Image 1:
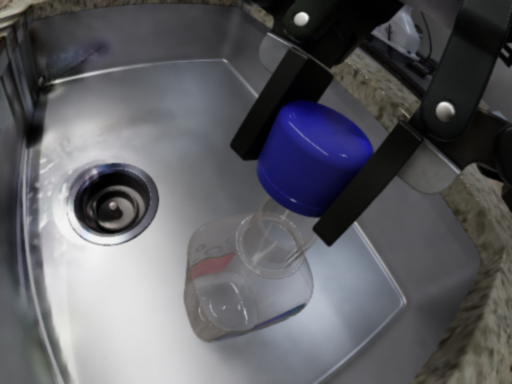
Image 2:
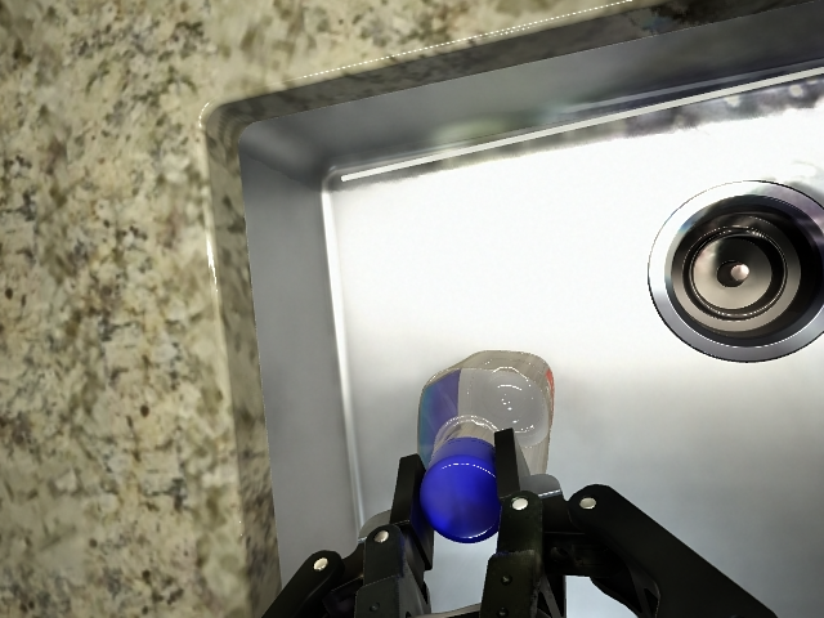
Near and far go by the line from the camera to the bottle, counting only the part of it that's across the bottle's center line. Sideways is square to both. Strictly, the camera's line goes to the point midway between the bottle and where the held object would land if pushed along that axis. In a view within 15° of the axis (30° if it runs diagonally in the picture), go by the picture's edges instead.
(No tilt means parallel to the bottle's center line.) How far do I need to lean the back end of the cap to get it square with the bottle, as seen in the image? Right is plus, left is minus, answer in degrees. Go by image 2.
-6°
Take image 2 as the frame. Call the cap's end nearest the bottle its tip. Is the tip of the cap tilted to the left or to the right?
The tip is tilted to the left.
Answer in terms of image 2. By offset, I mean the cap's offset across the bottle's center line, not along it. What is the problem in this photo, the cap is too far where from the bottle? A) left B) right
B
